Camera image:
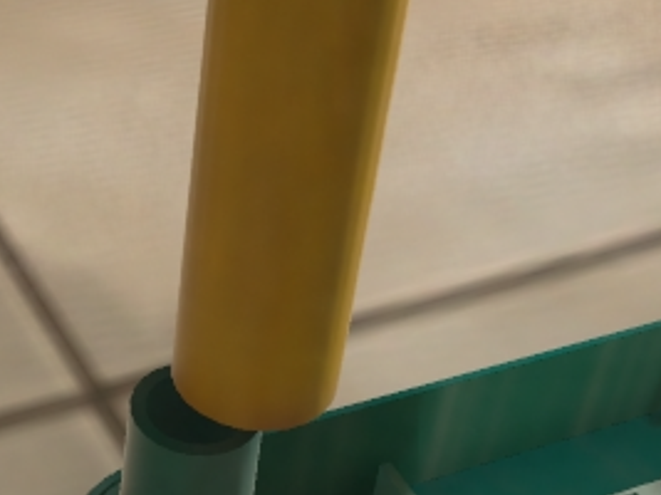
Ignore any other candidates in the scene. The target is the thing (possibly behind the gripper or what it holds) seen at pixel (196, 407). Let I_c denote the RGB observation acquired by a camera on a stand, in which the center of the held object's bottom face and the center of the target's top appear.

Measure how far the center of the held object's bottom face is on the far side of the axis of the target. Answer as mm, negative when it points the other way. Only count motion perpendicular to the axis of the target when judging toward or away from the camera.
4.4

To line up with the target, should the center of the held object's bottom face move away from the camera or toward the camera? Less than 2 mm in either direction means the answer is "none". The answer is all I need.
toward

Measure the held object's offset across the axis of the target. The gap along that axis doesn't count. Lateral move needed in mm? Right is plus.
-6.1 mm

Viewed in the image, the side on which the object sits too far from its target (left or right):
Right

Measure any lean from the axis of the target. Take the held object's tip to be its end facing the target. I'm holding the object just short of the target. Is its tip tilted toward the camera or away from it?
Toward the camera.

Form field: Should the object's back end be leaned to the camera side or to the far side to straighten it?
The back end should be leaned 2° to the camera side.
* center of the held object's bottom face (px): (254, 373)
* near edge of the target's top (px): (189, 455)
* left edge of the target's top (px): (129, 398)
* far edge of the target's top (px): (203, 362)
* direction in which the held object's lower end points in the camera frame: [-0.09, 0.79, 0.61]
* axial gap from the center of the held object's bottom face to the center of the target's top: 2.5 mm
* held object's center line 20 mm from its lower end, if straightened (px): (275, 238)
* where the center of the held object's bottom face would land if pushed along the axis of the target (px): (252, 389)
